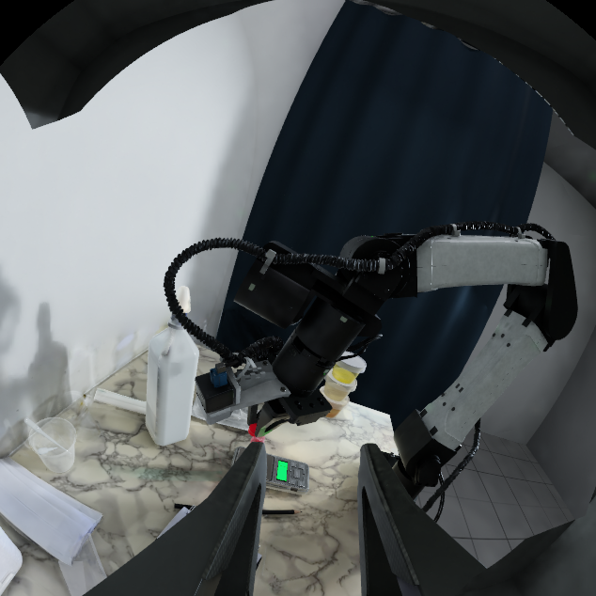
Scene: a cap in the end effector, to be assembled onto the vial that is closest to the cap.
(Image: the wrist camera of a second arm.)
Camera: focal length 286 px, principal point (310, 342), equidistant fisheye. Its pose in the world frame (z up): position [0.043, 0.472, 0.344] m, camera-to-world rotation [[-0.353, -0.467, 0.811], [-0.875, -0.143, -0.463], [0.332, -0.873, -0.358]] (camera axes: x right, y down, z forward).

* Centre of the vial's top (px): (259, 436)
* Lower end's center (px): (253, 431)
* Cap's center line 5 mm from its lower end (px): (254, 429)
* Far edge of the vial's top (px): (260, 432)
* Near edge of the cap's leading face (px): (252, 436)
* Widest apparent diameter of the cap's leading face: 12 px
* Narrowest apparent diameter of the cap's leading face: 9 px
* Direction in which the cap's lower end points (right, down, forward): [-0.46, 0.75, 0.48]
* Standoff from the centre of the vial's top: 3.7 mm
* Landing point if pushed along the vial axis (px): (253, 433)
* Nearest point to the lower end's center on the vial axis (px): (260, 434)
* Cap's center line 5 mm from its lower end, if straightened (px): (254, 429)
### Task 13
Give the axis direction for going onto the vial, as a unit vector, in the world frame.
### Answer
[0.00, 0.00, -1.00]
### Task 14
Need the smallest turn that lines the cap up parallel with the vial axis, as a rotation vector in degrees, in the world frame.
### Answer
[-4, 12, 0]
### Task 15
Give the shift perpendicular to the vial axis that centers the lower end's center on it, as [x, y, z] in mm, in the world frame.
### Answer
[-4.4, -8.1, 0.0]
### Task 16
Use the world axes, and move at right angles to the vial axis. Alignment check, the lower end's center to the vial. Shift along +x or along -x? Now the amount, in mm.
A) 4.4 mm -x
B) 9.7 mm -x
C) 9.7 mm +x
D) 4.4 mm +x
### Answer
A
